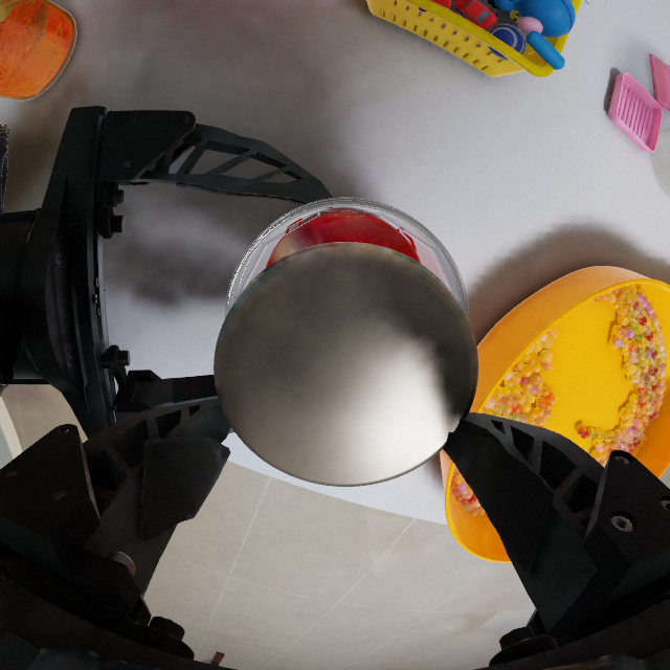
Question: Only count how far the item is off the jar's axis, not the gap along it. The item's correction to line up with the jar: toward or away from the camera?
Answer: Toward
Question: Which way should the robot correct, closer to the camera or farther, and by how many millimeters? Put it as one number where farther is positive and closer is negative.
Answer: -14 mm
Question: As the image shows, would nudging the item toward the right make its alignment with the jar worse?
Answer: No
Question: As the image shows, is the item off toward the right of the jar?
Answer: No
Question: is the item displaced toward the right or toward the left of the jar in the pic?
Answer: toward the left
